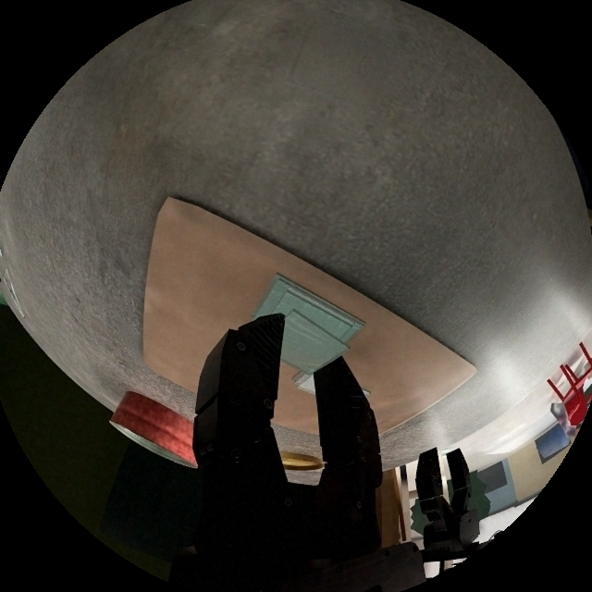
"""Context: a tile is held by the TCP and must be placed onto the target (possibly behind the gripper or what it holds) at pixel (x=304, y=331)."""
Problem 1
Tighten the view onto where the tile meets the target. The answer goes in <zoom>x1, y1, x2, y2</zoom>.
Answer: <zoom>230, 240, 390, 400</zoom>
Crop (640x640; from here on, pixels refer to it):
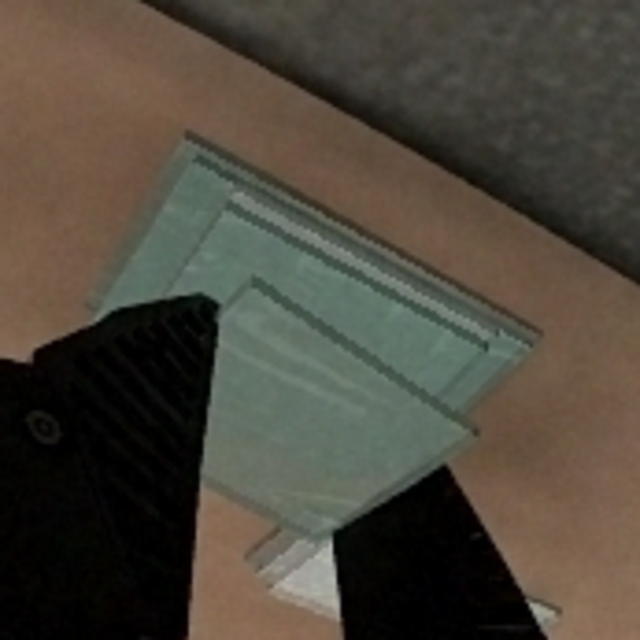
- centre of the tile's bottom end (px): (289, 424)
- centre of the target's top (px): (295, 367)
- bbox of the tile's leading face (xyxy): [108, 274, 478, 534]
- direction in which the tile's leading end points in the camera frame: [0.10, -0.55, 0.83]
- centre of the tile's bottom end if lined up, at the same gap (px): (292, 399)
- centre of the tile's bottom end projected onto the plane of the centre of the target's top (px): (293, 392)
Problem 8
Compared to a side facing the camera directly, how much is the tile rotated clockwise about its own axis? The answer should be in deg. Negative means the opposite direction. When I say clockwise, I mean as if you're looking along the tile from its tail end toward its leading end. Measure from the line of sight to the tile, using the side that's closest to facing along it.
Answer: 35
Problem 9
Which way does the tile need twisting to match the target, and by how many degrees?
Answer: Counterclockwise, 7°
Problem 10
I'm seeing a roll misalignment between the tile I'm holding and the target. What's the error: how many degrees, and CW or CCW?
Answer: 7° CW
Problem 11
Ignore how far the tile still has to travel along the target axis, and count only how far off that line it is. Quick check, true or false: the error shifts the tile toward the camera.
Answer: False
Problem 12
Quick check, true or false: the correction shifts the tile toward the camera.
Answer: True
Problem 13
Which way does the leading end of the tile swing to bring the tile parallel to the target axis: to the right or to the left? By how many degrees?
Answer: 0 degrees
